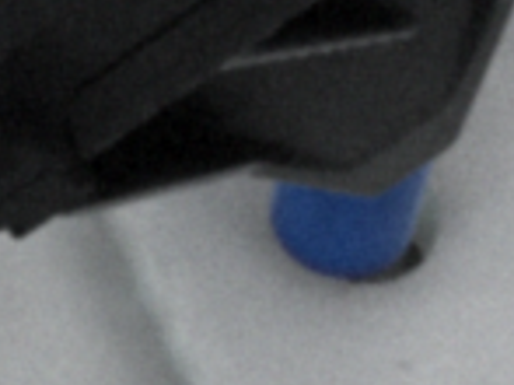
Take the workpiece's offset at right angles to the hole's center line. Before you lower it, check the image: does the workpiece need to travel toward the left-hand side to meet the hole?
No
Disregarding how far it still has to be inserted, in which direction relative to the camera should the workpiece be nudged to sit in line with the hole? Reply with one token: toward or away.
away
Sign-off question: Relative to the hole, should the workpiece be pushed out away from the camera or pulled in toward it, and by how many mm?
Out away from the camera, 2.5 mm
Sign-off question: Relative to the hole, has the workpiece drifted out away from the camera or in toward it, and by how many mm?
In toward the camera, 2.5 mm
